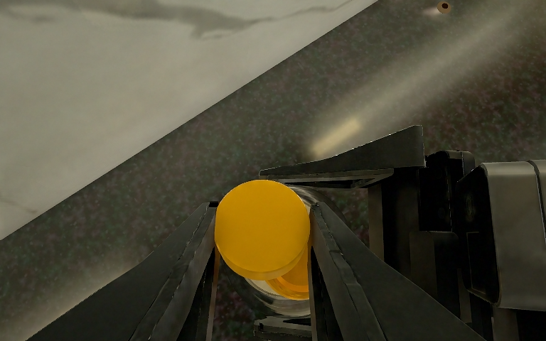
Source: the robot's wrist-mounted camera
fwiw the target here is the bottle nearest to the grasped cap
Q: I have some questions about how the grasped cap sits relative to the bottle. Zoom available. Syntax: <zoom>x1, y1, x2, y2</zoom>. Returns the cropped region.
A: <zoom>140, 101, 380, 341</zoom>
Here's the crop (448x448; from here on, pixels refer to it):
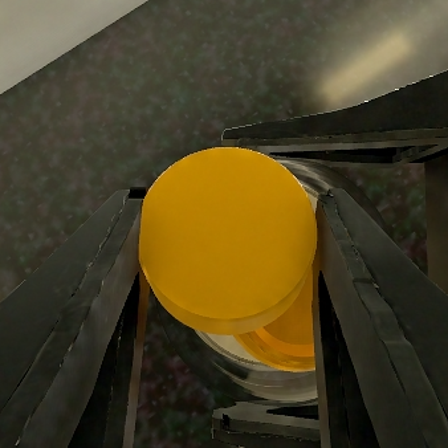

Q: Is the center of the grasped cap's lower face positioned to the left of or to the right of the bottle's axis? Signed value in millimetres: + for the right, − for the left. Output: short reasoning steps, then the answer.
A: Leading end at x=227, y=248, bottle at x=303, y=293
Gap along the axis ≈ 5.4 mm
Pushed straight on, it lands at x=228, y=248
Its miss has a component of 75.2 px to the left
Scale that way ≈ 5.46 px/mm
Offset = 75.2 / 5.46 = 13.8 mm
=> -13.8

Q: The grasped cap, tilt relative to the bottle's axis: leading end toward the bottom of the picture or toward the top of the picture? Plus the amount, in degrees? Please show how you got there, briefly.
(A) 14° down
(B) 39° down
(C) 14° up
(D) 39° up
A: Leading end at x=227, y=248
10 mm back along its center line: x=226, y=231
If it were straight, that would be at x=226, y=247
The difference has a component of 16.1 px toward the top of the picture
At about 6.37 px/mm, that's 16.1 / 6.37 = 2.5 mm
Its back end leans asin(2.5 / 10) = 14° that way, so its leading end points toward the bottom of the picture
=> A

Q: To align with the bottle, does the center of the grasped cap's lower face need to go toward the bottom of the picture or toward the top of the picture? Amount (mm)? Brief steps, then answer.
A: Leading end at x=227, y=248, bottle at x=303, y=293
Gap along the axis ≈ 5.4 mm
Pushed straight on, it lands at x=228, y=248
Its miss has a component of 44.5 px toward the top of the picture
Scale that way ≈ 5.61 px/mm
Offset = 44.5 / 5.61 = 7.9 mm
=> Down, 7.9 mm

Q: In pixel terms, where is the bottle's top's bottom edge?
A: x=304, y=366

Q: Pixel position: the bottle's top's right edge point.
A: x=372, y=293

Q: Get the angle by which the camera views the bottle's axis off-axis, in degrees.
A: 7°

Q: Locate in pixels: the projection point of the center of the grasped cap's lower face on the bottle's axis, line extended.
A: x=306, y=295
